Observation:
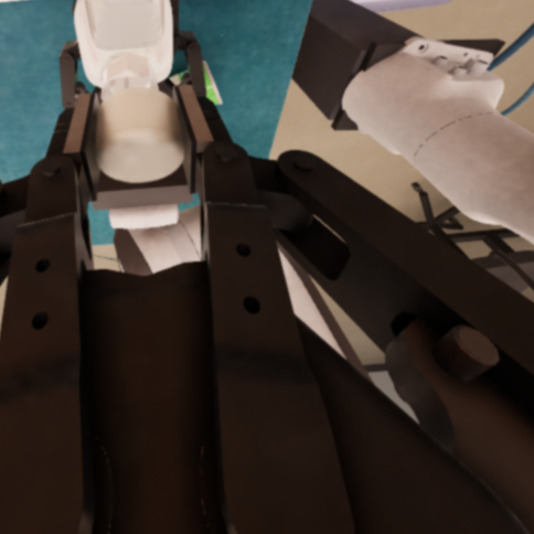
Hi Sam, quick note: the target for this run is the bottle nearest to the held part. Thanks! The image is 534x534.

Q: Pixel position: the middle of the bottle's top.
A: (130, 95)

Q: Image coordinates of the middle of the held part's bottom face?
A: (137, 116)

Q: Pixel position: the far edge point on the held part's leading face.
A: (138, 141)

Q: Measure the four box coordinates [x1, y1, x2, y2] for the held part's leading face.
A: [96, 86, 178, 141]

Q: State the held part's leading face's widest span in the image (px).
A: 82 px

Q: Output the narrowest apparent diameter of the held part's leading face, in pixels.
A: 55 px

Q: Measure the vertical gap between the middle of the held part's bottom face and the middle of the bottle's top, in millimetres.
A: 19 mm

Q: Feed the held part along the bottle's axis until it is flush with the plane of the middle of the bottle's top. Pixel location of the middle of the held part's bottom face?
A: (135, 90)

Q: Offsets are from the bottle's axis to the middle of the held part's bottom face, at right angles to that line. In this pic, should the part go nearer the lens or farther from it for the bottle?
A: Farther

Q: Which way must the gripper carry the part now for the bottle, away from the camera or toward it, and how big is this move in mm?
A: Away from the camera, 3 mm.

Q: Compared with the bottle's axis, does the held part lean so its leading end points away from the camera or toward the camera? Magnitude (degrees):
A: toward, 10.2°

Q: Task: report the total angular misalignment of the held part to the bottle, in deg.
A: 10.2°
